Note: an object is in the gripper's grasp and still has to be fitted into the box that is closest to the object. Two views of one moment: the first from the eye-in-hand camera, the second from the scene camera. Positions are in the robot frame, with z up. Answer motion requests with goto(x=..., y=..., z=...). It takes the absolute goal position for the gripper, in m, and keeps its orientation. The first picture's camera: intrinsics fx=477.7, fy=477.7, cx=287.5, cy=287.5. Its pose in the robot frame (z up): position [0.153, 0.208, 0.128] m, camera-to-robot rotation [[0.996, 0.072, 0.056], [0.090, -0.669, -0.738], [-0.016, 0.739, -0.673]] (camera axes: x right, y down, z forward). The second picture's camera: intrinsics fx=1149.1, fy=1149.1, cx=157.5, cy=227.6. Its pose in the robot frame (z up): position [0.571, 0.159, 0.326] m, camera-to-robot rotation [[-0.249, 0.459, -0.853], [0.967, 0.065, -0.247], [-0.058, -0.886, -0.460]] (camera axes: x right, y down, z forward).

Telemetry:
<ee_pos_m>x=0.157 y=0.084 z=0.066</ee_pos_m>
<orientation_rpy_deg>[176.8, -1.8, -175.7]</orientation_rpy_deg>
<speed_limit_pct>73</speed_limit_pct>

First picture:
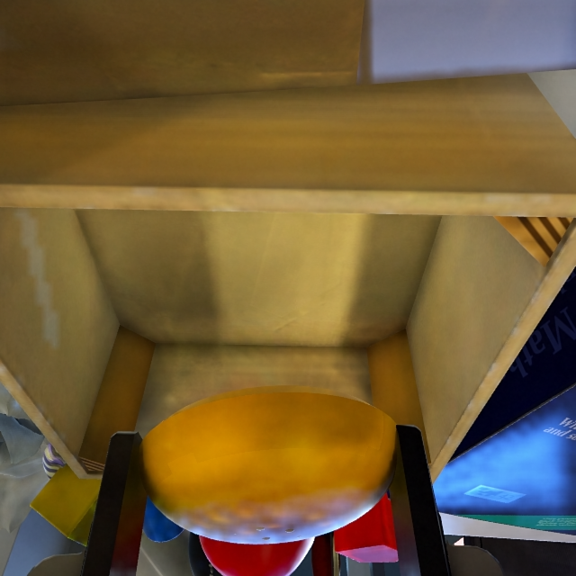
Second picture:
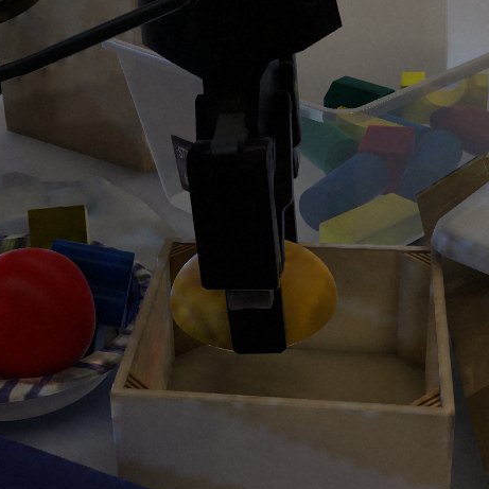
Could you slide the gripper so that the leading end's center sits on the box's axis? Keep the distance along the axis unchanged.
goto(x=0.149, y=0.098, z=0.066)
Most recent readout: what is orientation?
[176.8, -1.8, -175.7]
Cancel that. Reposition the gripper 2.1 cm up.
goto(x=0.157, y=0.084, z=0.087)
